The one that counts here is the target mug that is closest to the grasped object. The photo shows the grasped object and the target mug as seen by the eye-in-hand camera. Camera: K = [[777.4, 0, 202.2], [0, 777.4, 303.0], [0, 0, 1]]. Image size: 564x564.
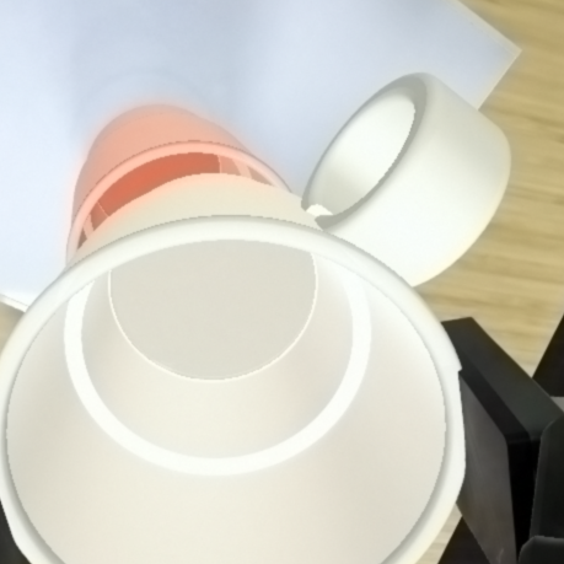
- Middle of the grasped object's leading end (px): (212, 284)
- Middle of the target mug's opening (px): (189, 261)
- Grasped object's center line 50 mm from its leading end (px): (222, 397)
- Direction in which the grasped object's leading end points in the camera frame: [-0.02, -0.36, 0.93]
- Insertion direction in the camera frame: [-0.18, -0.48, 0.86]
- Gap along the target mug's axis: 3.71 cm
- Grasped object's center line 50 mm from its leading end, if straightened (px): (275, 435)
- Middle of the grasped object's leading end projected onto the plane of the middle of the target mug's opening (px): (184, 215)

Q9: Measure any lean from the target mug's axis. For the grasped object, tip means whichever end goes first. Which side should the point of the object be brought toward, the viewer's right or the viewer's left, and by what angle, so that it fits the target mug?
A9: The viewer's left, 6°

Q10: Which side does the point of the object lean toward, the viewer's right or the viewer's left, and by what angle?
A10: The viewer's right, 6°

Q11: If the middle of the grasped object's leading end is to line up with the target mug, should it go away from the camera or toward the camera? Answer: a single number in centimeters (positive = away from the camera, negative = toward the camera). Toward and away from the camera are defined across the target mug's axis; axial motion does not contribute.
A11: 1.25

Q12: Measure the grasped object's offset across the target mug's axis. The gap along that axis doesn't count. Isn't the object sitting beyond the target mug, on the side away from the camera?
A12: No

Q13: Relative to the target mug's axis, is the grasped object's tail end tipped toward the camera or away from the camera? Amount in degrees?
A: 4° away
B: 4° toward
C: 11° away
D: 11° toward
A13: D
